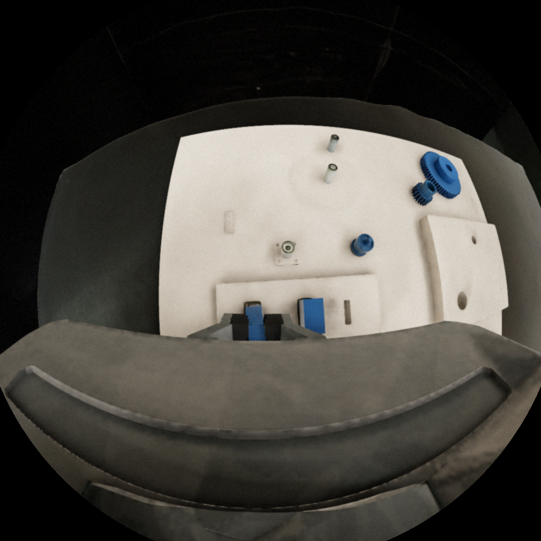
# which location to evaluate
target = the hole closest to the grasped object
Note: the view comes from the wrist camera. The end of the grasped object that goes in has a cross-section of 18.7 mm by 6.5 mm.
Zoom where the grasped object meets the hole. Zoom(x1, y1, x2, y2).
zoom(210, 270, 310, 370)
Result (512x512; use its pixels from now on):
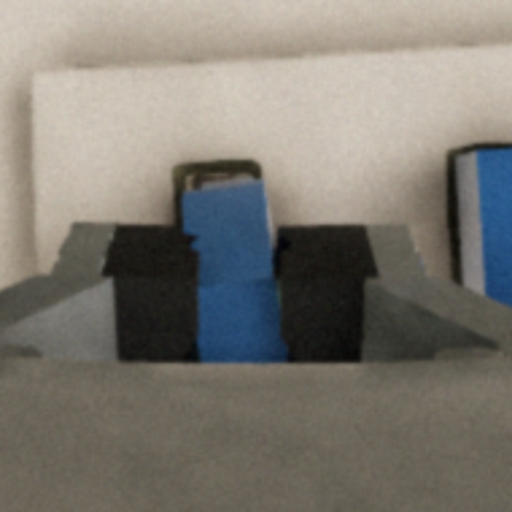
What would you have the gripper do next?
Swing the grasped object's back end 4 degrees left and 14 degrees toward the top of the picture, pivoting on its leading end. Turn it 6 degrees clockwise, as seen from its back end. Shift the grasped object 2.8 mm left. Then slide it straight in.
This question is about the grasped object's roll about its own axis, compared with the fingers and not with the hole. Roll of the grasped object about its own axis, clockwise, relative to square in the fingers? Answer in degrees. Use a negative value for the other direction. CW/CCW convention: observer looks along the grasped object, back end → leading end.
-10
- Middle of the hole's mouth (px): x=220, y=252
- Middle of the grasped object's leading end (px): x=240, y=249
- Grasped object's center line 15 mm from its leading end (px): x=239, y=290
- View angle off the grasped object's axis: 17 degrees
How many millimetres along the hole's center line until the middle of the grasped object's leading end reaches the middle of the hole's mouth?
Unclear when looking along the axis: probably 0 to 15 mm. A side view would help.
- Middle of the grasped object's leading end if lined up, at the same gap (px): x=217, y=254
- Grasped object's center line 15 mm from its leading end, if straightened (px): x=229, y=257
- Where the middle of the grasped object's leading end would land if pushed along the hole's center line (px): x=242, y=248
